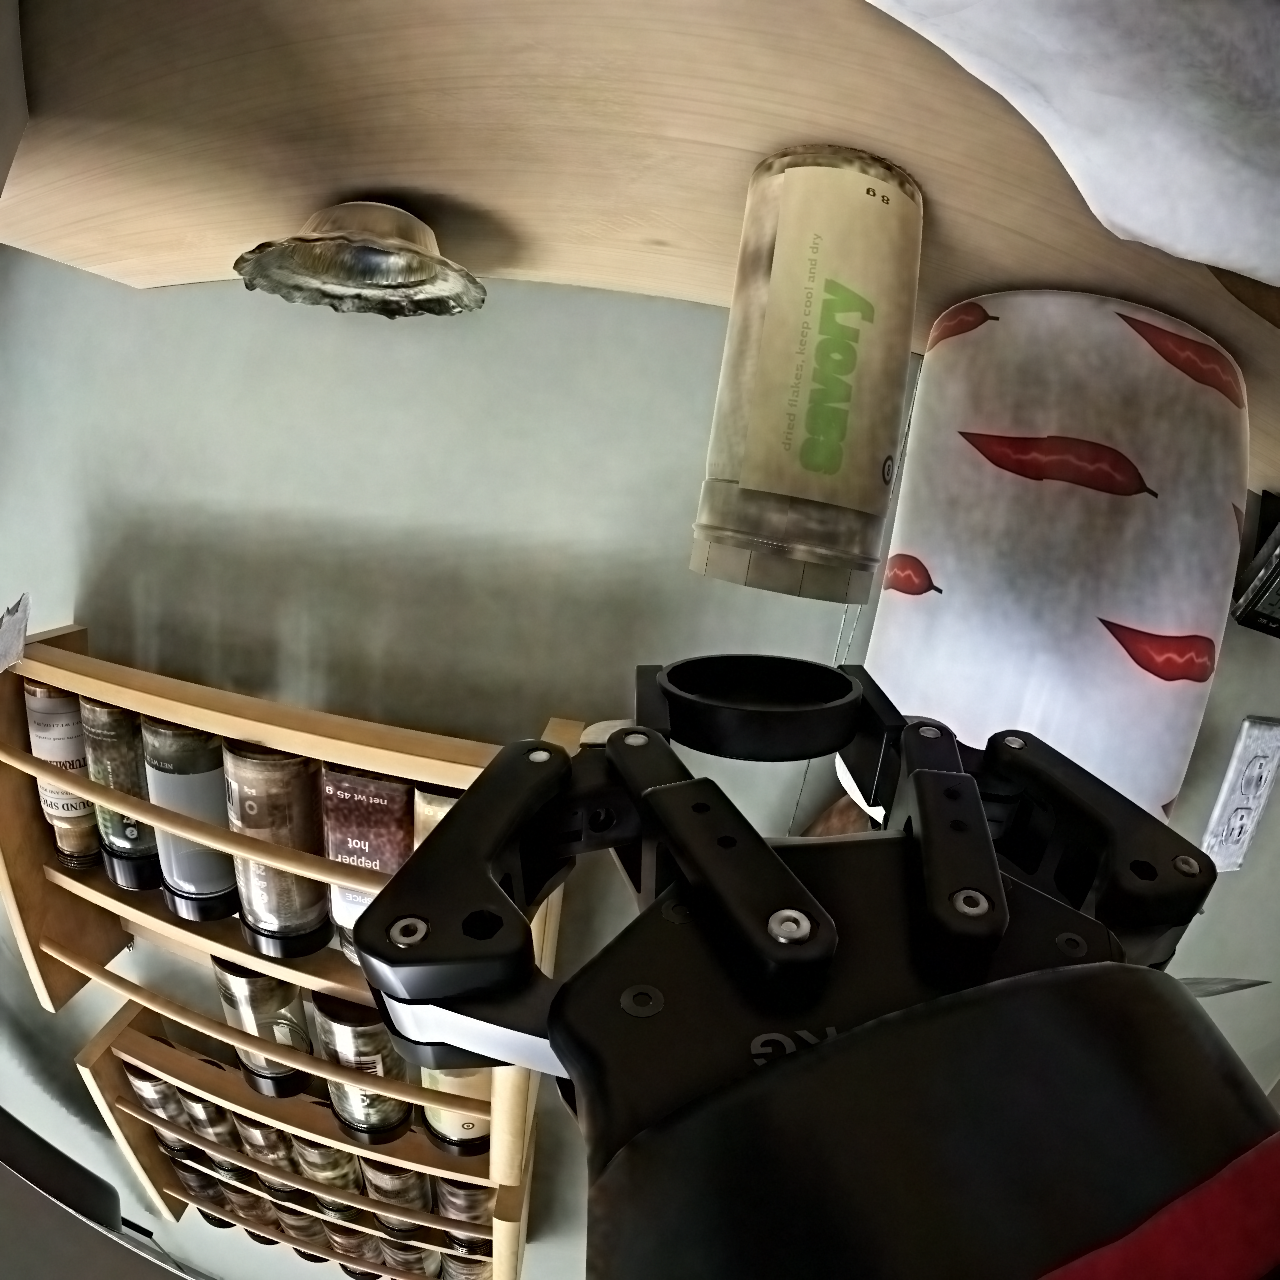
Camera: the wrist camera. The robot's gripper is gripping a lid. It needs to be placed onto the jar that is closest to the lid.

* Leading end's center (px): [760, 678]
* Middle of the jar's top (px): [779, 584]
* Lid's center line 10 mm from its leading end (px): [757, 717]
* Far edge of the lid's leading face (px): [764, 654]
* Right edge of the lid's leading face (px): [862, 685]
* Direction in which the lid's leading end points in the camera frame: [0.02, -0.98, -0.22]
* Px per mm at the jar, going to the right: 4.1
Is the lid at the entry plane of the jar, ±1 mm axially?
No
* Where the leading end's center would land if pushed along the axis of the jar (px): [778, 585]
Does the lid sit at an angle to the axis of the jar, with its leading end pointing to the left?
Yes
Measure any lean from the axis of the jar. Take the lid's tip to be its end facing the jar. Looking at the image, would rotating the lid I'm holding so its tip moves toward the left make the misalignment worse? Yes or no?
Yes
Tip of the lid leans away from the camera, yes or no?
No
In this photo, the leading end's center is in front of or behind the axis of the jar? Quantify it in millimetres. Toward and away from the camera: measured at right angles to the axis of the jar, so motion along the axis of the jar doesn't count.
Hard to tell from this view: somewhere between 10.0 mm in front and 2.0 mm behind. I'd look again from closer, or from another side.
